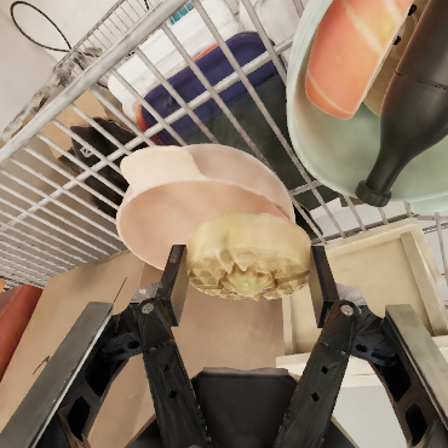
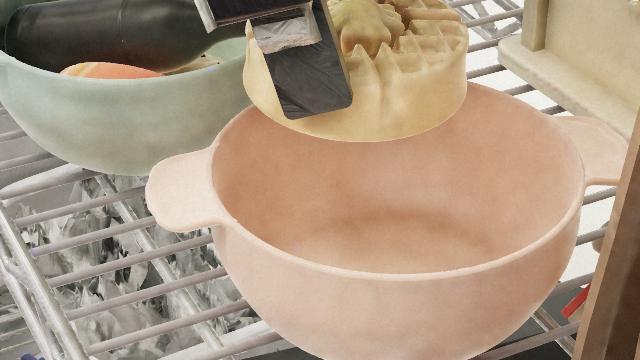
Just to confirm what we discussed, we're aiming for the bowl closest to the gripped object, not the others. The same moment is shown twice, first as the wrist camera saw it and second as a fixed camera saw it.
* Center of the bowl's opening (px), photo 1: (208, 242)
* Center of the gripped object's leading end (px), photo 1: (248, 245)
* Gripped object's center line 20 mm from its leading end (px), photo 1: (247, 276)
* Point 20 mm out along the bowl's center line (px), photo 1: (205, 269)
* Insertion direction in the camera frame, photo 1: [0.03, -0.81, 0.59]
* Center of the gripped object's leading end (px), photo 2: (354, 86)
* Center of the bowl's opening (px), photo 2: (394, 163)
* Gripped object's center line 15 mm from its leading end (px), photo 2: (356, 45)
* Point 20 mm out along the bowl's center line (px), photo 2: (396, 108)
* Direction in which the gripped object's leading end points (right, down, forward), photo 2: [-0.03, 0.83, 0.55]
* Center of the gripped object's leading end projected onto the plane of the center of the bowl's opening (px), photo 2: (354, 116)
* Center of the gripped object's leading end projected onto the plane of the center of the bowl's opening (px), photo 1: (249, 230)
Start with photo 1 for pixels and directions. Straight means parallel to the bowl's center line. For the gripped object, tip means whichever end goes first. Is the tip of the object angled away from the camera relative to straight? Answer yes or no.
no
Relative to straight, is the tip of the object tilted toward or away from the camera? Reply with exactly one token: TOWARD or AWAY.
TOWARD
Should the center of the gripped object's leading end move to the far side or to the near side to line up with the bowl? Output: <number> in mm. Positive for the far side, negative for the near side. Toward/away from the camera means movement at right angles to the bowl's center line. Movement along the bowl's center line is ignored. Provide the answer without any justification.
17.6
